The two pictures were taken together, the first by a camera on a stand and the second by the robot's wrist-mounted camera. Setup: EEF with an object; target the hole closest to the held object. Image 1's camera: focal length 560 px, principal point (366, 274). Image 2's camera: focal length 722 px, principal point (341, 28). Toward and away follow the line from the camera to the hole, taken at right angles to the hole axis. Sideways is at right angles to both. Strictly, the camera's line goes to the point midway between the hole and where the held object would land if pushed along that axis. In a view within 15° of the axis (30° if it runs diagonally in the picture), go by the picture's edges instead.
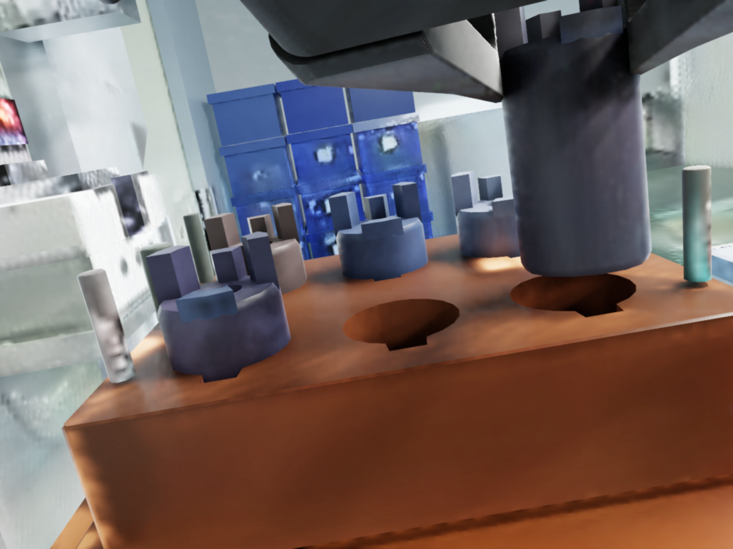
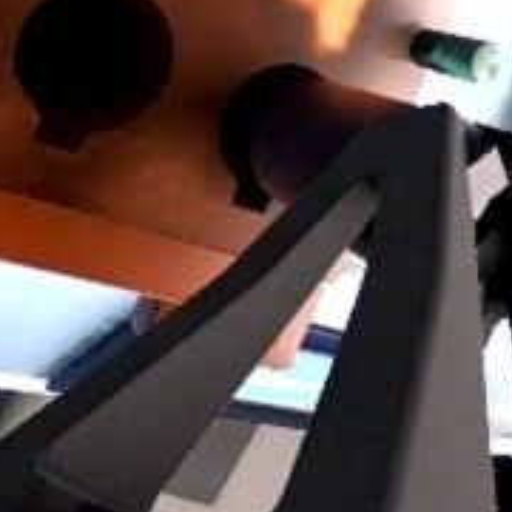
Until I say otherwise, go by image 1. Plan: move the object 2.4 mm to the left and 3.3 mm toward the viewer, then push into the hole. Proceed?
No. Tilt the object's tail end 2 degrees toward the viewer, pivoting on its leading end. Then make that move, and slide it straight in.
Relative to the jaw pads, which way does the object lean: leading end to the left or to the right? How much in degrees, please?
0 degrees
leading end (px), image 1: (584, 261)
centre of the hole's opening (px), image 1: (575, 291)
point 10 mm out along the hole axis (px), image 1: (572, 252)
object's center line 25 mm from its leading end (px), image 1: (574, 158)
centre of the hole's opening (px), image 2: (280, 139)
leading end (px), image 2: (310, 142)
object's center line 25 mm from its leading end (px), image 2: (374, 172)
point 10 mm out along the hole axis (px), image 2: (300, 151)
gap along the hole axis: 6.6 mm
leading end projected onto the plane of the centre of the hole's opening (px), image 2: (297, 135)
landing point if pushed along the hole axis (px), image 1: (585, 286)
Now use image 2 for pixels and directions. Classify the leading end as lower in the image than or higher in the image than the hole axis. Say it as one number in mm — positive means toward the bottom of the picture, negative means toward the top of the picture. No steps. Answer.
-2.6
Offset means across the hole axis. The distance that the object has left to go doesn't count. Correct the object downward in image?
Yes
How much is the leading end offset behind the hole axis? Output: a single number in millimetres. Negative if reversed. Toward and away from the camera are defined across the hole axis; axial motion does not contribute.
3.2
